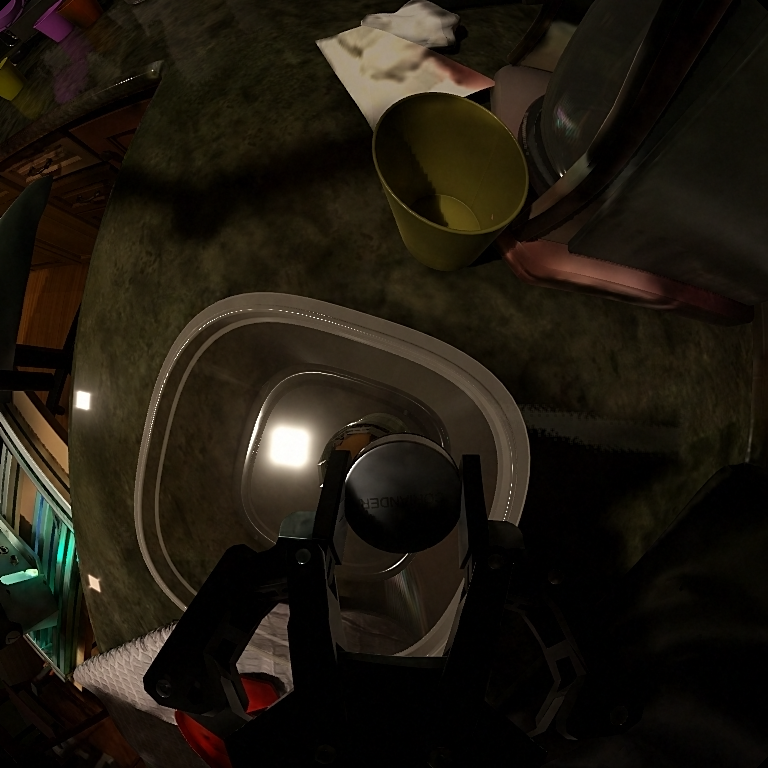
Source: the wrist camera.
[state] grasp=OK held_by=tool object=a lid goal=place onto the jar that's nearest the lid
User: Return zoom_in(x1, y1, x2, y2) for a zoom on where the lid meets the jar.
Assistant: zoom_in(220, 310, 560, 650)
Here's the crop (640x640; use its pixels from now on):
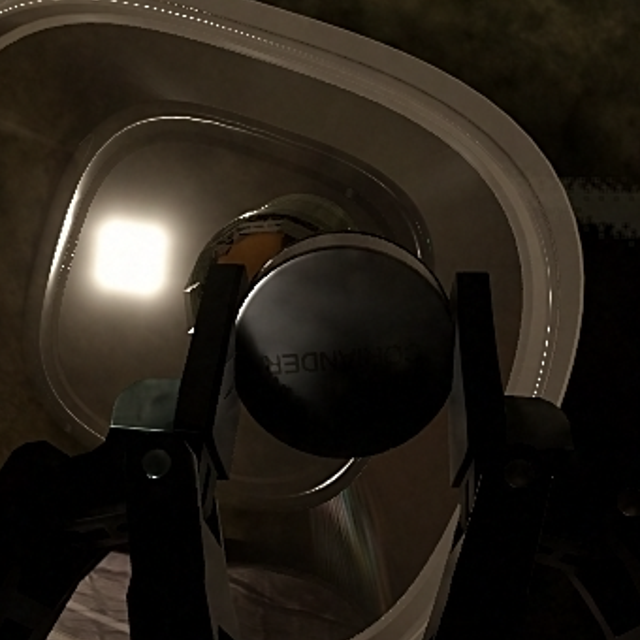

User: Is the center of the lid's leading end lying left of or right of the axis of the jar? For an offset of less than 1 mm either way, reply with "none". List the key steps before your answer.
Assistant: Leading end at x=344, y=335, jar at x=266, y=308
Gap along the axis ≈ 8.1 mm
Pushed straight on, it lands at x=346, y=325
Its miss has a component of 79.8 px right
Scale that way ≈ 4.59 px/mm
Offset = 79.8 / 4.59 = 17.4 mm
So: right

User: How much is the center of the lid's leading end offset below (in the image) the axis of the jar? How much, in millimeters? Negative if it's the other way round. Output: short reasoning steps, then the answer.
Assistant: Leading end at x=344, y=335, jar at x=266, y=308
Gap along the axis ≈ 8.1 mm
Pushed straight on, it lands at x=346, y=325
Its miss has a component of 16.2 px down in the image
Scale that way ≈ 4.43 px/mm
Offset = 16.2 / 4.43 = 3.7 mm
So: +3.7

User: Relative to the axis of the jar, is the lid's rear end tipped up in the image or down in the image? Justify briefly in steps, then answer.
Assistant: Leading end at x=344, y=335
10 mm back along its center line: x=342, y=351
If it were straight, that would be at x=343, y=348
The difference has a component of 2.6 px down in the image
At about 4.94 px/mm, that's 2.6 / 4.94 = 0.5 mm
Its rear end leans asin(0.5 / 10) = 3° that way, so its leading end points up in the image
So: down
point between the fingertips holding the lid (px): x=346, y=291
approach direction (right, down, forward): [0.08, 0.02, 1.00]
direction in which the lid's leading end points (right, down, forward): [0.09, -0.03, 1.00]
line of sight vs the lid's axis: 18°
